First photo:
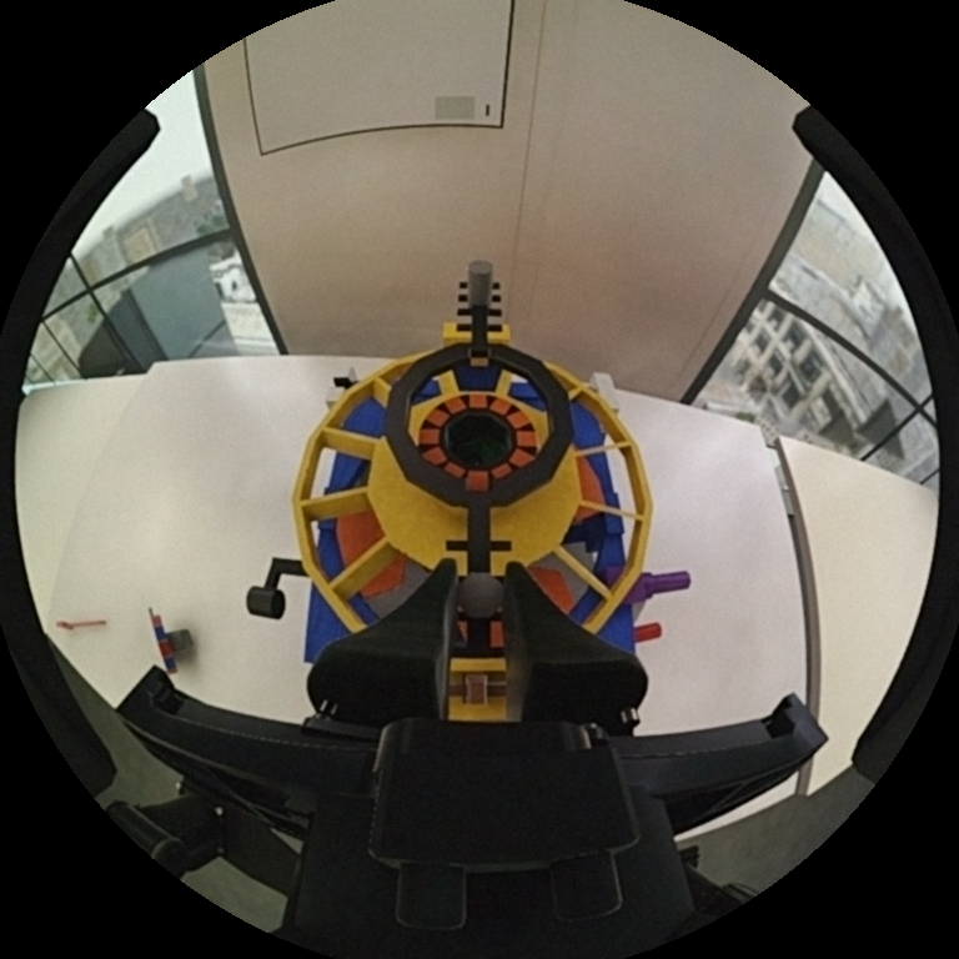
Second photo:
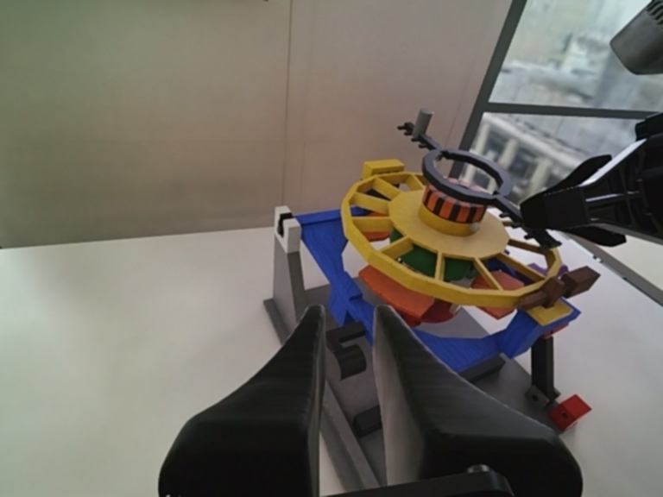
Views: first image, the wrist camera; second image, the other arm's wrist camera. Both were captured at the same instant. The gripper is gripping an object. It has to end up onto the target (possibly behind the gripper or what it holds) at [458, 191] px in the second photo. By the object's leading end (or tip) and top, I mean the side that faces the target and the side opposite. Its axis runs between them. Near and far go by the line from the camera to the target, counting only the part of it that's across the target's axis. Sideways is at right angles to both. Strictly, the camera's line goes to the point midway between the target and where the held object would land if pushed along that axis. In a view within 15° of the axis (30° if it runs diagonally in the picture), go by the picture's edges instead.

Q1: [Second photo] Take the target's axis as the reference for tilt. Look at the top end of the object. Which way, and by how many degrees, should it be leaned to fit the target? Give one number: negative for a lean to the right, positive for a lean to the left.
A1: +4°
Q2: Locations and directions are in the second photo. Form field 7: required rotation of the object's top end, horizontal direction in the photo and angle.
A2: Left, 4°
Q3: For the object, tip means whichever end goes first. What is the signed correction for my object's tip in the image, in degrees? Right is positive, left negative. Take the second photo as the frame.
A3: 4°
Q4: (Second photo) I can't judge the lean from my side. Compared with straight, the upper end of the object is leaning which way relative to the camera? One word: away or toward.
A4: toward
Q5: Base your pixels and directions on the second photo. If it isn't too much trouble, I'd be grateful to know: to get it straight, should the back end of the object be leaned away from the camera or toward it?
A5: Away
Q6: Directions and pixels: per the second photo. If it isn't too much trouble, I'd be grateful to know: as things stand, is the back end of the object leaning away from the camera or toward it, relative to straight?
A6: Toward
